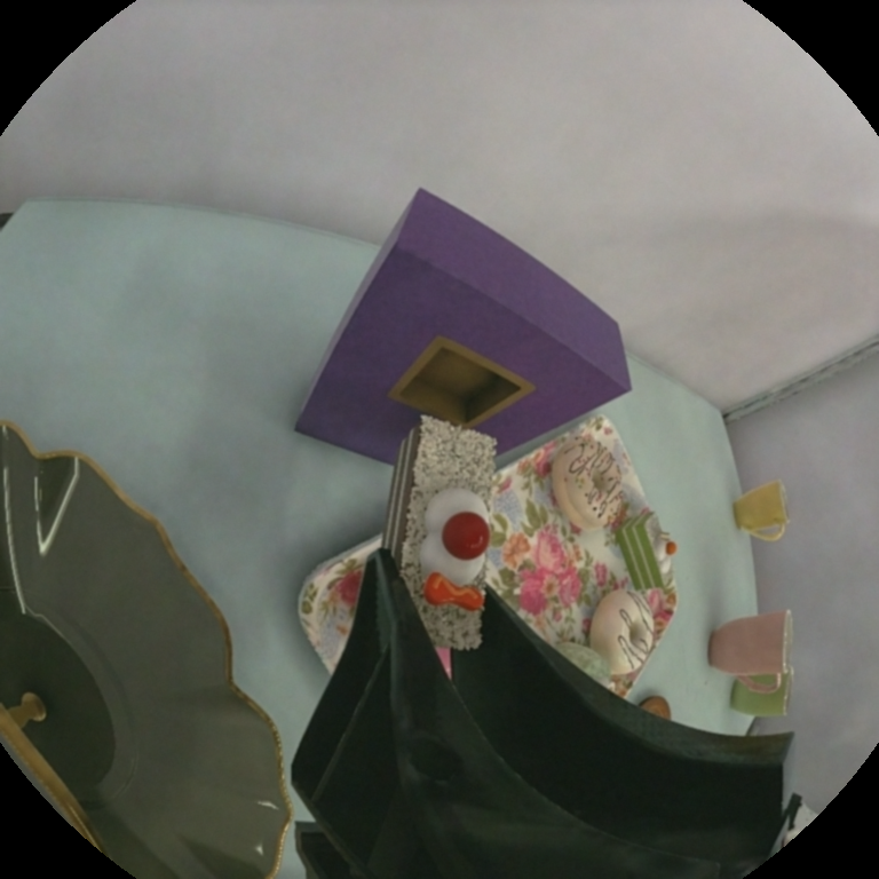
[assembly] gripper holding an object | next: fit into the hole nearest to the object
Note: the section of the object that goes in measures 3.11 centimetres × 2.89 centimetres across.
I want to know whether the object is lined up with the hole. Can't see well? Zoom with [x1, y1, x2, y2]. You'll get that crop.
[200, 240, 610, 650]
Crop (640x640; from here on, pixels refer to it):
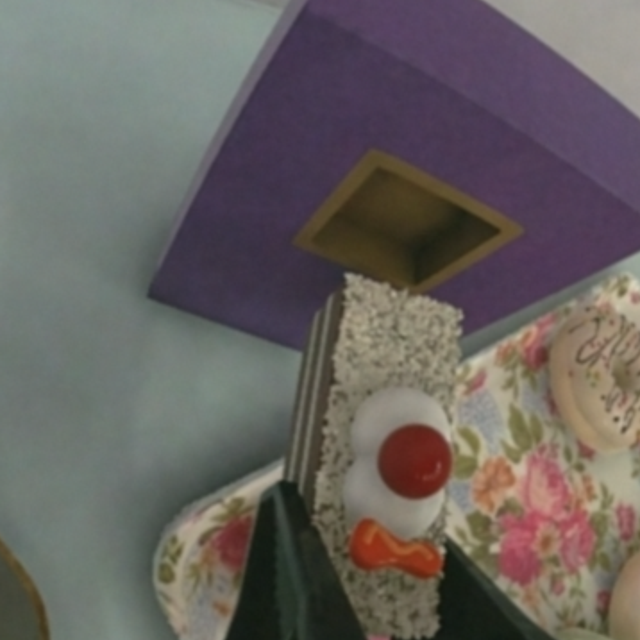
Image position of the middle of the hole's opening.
(400, 234)
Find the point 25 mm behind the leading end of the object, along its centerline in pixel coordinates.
(368, 414)
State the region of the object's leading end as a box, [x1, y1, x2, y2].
[303, 267, 464, 349]
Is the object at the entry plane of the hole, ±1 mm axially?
No
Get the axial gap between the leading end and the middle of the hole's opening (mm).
14.0 mm
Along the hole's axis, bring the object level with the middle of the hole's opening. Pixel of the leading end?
(386, 264)
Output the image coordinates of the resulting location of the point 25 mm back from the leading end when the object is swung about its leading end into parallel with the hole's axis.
(365, 414)
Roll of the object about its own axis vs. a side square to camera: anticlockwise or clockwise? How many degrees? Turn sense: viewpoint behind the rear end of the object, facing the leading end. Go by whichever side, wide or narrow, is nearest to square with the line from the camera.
Clockwise, 21 degrees
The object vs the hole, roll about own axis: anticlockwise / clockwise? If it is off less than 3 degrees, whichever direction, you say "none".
Anticlockwise
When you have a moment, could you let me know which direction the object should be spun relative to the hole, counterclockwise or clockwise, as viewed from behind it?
Clockwise
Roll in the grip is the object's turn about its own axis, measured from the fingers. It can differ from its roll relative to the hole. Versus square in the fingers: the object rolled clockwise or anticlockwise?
Anticlockwise
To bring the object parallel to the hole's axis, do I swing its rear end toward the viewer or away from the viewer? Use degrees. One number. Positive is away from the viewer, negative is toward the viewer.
1
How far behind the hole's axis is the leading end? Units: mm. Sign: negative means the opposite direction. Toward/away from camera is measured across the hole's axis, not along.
13.9
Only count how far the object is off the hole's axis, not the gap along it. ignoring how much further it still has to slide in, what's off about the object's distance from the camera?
it's too far
